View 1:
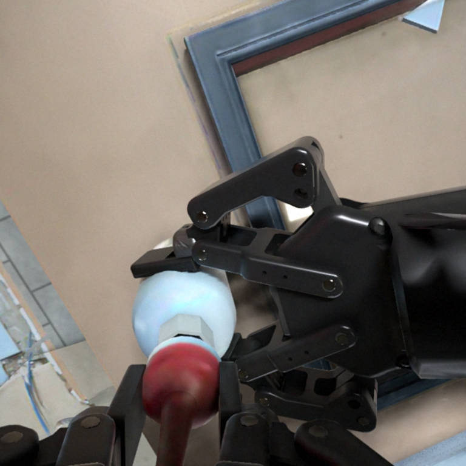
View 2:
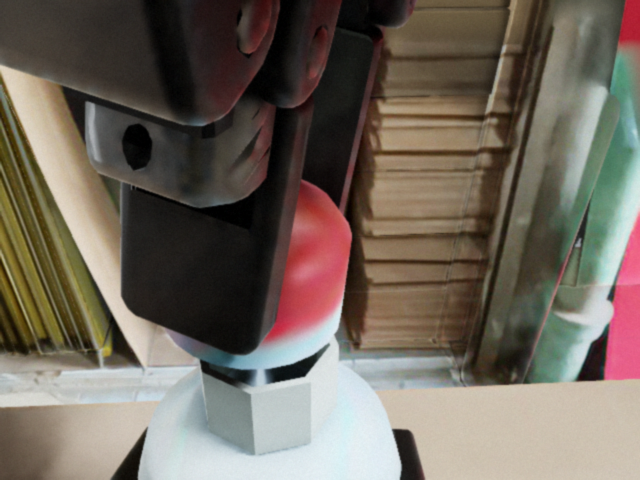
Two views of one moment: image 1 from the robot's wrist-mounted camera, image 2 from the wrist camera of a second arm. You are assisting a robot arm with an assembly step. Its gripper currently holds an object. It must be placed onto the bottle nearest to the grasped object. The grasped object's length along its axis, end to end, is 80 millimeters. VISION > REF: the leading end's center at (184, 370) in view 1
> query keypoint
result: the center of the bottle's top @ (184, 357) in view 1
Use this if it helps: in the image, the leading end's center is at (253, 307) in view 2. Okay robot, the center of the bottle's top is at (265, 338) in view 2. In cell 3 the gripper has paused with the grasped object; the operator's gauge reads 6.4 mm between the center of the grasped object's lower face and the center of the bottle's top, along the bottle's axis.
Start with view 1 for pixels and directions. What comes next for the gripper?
Swing the object's tail end 5° right and 4° to the far side, pivoting on its leading end. Move the object 2 mm to the near side. Then guide it straight on.
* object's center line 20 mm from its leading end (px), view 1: (180, 400)
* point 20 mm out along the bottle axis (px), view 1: (184, 387)
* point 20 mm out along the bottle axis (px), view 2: (260, 245)
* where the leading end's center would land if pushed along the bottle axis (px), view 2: (255, 335)
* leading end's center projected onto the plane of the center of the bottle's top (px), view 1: (184, 361)
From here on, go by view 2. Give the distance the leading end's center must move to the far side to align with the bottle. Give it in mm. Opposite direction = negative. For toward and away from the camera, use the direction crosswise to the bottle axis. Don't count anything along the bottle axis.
-1
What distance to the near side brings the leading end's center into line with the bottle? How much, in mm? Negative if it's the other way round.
1
